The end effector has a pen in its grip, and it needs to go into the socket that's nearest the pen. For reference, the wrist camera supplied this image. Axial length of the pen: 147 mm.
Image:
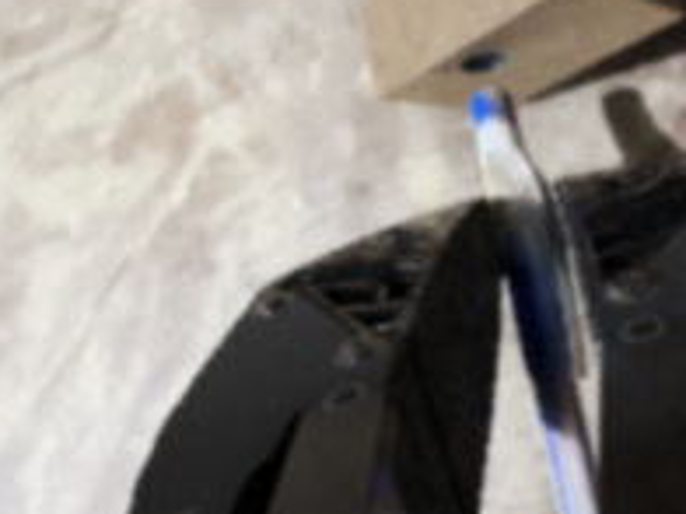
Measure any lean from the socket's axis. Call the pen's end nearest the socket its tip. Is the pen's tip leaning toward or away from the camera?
It's leaning away from the camera.
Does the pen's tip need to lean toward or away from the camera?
It needs to lean toward the camera.
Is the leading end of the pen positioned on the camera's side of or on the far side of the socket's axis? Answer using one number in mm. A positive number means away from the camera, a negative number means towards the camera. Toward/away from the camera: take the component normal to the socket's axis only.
+1.8
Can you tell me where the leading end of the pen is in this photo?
[489, 92]
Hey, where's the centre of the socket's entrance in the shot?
[483, 63]
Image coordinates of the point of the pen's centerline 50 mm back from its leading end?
[540, 322]
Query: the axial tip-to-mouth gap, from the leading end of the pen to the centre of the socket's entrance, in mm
6.1 mm
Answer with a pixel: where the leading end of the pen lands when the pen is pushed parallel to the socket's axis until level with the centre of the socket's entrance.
[483, 66]
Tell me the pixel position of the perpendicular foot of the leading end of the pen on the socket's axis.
[490, 89]
